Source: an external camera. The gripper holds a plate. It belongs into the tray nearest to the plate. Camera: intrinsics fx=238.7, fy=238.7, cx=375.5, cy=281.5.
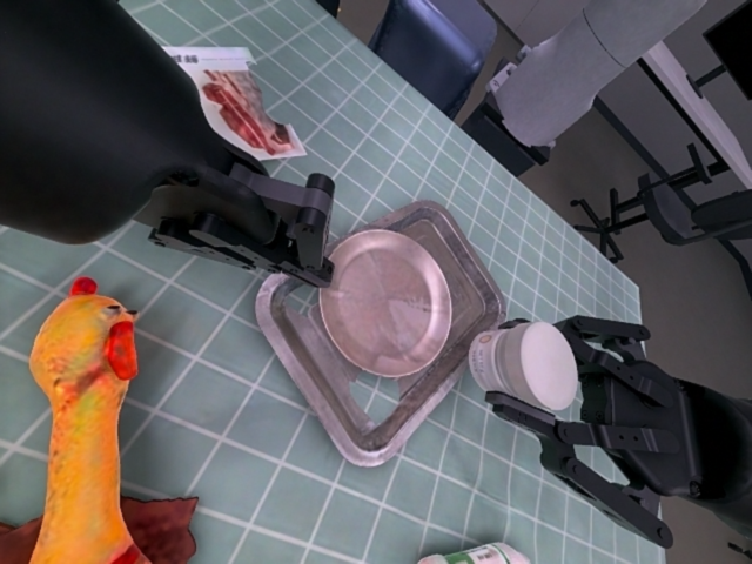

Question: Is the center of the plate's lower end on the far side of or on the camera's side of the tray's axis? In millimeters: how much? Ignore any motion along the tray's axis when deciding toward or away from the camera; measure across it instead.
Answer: 23.6 mm to the camera's side

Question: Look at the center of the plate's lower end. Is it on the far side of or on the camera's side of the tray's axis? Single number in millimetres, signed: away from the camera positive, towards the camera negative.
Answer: -23.6
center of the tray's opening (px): [408, 303]
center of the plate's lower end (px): [387, 300]
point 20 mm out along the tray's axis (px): [419, 300]
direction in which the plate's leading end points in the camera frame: [-0.42, 0.27, 0.87]
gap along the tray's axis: 3.8 mm
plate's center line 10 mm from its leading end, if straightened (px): [392, 298]
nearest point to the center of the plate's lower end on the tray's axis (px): [410, 303]
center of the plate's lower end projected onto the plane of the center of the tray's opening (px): [386, 301]
